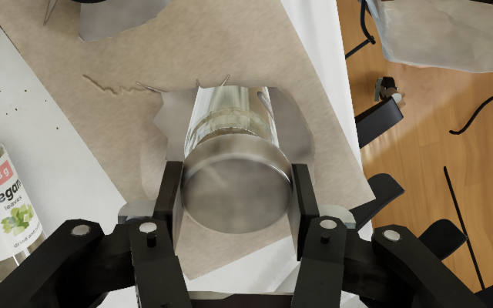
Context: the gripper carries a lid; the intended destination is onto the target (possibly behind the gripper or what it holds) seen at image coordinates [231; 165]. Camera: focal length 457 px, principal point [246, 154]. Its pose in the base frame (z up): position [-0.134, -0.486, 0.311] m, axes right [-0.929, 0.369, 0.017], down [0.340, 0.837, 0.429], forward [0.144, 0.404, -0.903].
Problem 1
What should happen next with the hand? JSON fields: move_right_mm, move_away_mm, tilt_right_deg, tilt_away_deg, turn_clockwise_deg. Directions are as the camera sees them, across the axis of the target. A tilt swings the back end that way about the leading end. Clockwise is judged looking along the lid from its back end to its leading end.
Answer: {"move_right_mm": -2.2, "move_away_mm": 0.4, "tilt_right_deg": 0, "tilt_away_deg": -15, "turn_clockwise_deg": 0}
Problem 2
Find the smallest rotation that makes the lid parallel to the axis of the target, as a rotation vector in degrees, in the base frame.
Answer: [14, -6, 0]
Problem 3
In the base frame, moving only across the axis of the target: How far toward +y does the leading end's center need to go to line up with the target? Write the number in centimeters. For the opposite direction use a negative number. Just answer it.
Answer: -0.05
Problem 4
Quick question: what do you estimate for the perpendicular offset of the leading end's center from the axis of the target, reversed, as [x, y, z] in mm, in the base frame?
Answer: [2.2, -0.5, 0.0]
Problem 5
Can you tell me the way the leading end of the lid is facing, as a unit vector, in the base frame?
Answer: [-0.10, -0.24, -0.97]
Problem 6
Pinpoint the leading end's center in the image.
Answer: [236, 176]
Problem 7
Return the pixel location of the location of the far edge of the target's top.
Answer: [231, 204]
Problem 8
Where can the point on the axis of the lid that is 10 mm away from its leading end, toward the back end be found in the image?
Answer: [236, 193]
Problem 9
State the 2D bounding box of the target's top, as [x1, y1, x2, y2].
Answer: [186, 123, 277, 204]
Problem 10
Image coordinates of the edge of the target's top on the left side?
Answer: [185, 165]
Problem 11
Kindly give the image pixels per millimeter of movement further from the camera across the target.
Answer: 2.1
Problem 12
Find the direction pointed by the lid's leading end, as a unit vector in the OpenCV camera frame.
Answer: [-0.01, -0.65, 0.76]
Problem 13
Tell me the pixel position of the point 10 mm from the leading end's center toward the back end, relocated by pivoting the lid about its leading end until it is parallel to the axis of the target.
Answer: [236, 188]
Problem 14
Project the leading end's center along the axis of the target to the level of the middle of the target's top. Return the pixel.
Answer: [236, 164]
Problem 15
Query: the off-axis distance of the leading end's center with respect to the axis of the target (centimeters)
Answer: 0.22 cm
